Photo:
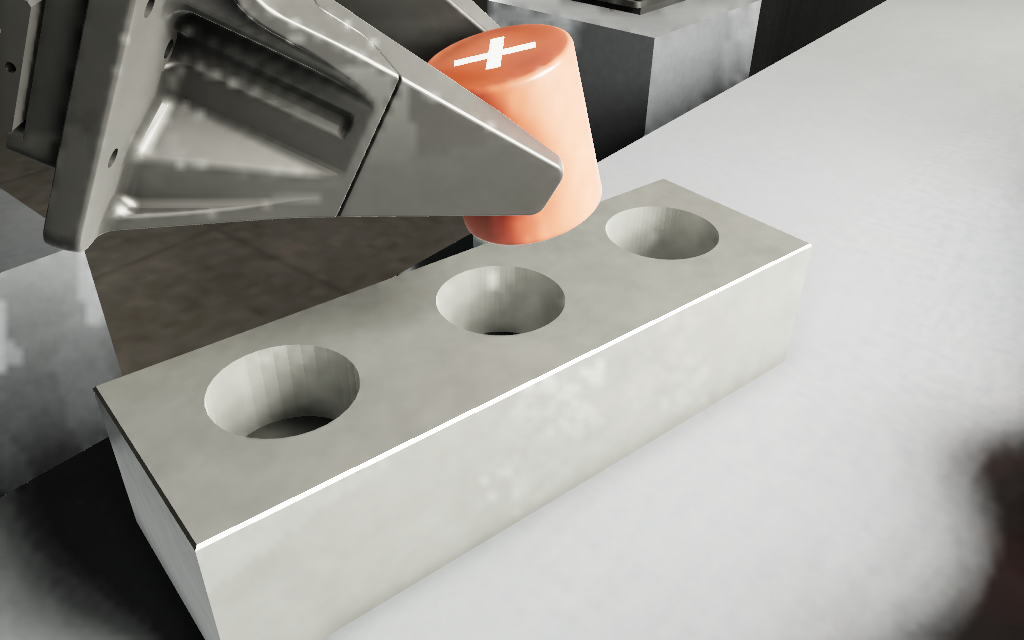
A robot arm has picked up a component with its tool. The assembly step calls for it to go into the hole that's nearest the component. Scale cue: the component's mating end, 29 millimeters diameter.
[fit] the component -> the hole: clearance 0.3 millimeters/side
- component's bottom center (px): (533, 206)
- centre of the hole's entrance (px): (500, 298)
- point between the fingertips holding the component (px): (552, 149)
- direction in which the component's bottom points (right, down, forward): [0.22, 0.76, 0.61]
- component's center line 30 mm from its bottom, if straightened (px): (537, 58)
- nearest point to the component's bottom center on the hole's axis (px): (501, 191)
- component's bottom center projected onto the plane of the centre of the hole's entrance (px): (530, 315)
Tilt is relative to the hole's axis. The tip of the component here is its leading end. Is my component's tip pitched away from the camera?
Yes.
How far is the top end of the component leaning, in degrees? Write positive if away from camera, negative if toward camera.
-5°
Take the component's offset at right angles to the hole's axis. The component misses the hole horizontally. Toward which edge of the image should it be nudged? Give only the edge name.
left
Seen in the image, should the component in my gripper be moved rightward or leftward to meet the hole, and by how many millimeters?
Leftward, 7 mm
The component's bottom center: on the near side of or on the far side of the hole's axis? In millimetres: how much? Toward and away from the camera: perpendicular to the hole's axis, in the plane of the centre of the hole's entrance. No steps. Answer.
near side, 7 mm
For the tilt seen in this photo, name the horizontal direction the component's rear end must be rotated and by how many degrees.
Right, 13°
